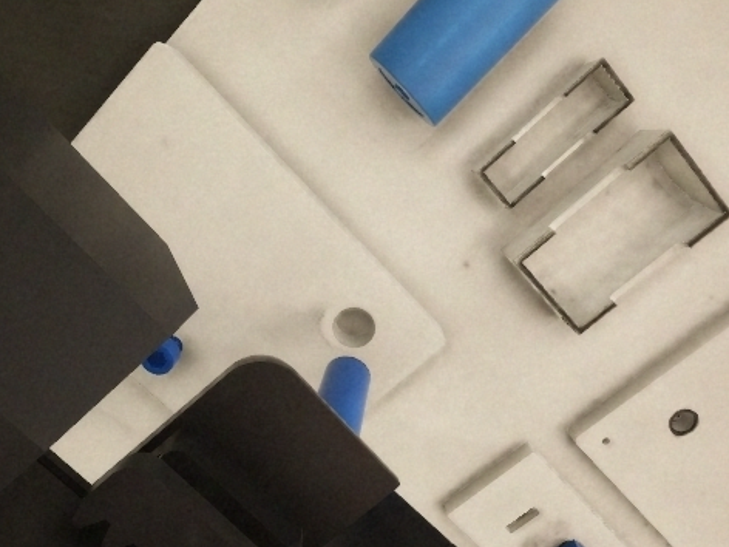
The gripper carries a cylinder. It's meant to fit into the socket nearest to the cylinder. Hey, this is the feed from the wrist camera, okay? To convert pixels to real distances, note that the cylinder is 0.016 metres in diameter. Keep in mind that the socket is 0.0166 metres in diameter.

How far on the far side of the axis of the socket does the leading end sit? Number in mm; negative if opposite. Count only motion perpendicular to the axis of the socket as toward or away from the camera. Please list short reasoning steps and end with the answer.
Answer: Leading end at [347, 375], socket at [353, 328]
Gap along the axis ≈ 30.7 mm
Pushed straight in, it lands at [351, 342]
Its miss has a component of 14.8 px away from the camera
Scale that way ≈ 2.37 px/mm
Offset = 14.8 / 2.37 = 6.2 mm
=> +6.2
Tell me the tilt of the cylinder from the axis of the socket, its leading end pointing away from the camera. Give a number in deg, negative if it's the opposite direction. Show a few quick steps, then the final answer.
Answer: If it were straight, the cylinder would be seen about 25° from end-on
It's seen about 32° from end-on
Its back end leans 32 - 25 = 7° away from the camera, so its leading end points towards the camera
=> -7
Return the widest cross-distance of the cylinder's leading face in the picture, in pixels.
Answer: 47 px
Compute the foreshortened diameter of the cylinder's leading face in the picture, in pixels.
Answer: 40 px
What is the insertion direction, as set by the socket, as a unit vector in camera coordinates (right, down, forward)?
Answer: [0.03, -0.30, 0.95]
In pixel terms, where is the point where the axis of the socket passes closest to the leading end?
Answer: [350, 359]
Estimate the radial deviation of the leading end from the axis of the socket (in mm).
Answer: 6.3 mm
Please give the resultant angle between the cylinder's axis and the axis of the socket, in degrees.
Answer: 8°
